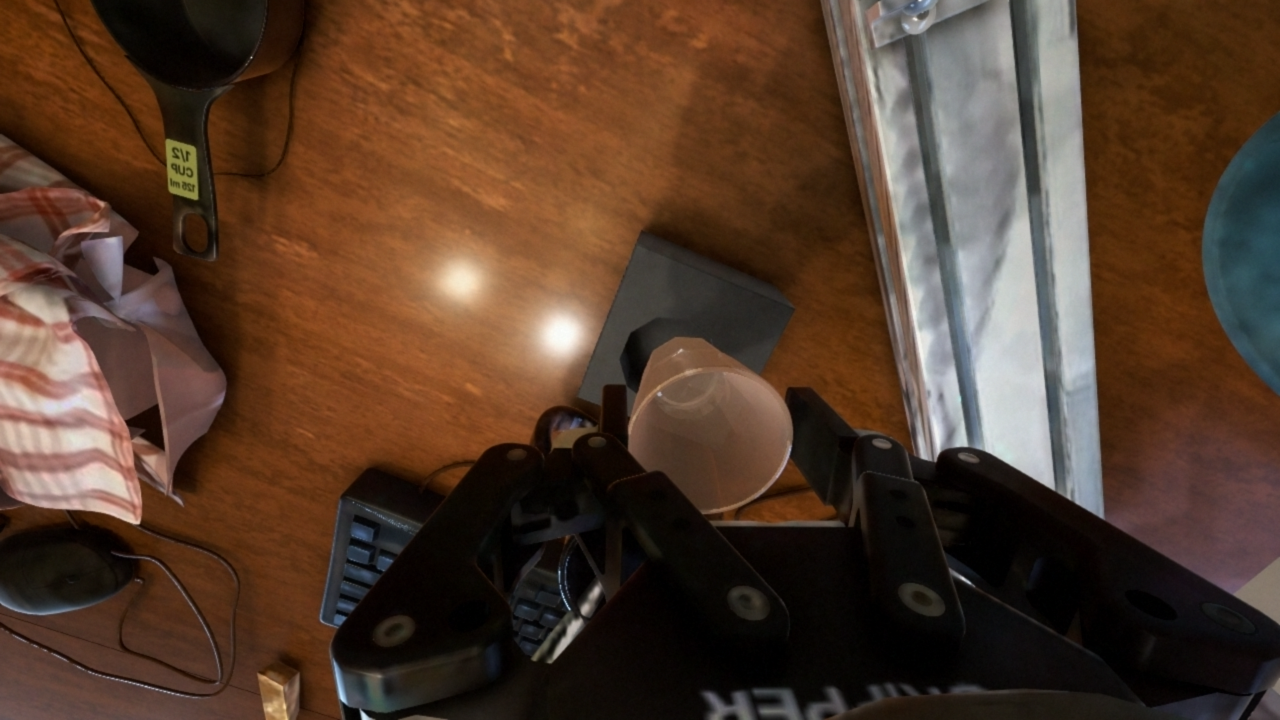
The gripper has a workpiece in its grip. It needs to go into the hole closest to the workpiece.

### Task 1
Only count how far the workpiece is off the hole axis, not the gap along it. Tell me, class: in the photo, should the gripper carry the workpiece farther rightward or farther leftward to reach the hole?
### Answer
It should carry it farther leftward.
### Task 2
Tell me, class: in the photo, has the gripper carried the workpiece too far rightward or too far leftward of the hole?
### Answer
It has carried it too far rightward.
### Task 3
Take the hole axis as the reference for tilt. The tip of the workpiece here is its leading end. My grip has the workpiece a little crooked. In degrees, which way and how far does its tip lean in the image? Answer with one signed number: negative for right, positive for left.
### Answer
5.6°
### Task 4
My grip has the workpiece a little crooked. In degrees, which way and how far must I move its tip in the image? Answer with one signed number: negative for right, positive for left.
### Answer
-5.6°
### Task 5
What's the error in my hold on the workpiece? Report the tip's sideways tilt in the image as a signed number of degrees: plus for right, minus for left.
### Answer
-5.6°
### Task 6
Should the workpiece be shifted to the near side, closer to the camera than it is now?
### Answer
No
